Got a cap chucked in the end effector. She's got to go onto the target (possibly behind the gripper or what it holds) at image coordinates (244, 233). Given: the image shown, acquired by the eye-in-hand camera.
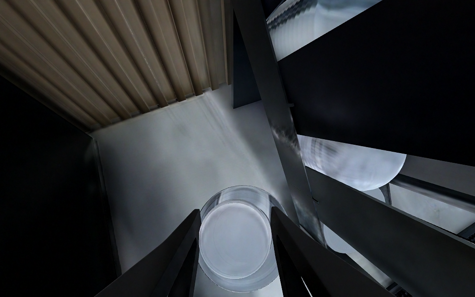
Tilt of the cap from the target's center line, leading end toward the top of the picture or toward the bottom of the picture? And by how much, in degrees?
7.7 deg up
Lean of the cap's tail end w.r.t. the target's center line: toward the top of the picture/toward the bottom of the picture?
down
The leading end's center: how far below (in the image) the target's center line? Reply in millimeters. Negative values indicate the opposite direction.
-0.6
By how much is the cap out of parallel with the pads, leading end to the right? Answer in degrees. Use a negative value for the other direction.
-1.0
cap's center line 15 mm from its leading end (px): (236, 236)
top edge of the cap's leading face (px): (236, 197)
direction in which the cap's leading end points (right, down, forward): [-0.03, 0.29, 0.96]
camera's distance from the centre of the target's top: 13.5 cm
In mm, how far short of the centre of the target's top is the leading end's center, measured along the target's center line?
Hard to tell from nearly end-on: probably 0 to 9 mm. A look from the side would help.
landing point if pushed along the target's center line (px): (235, 232)
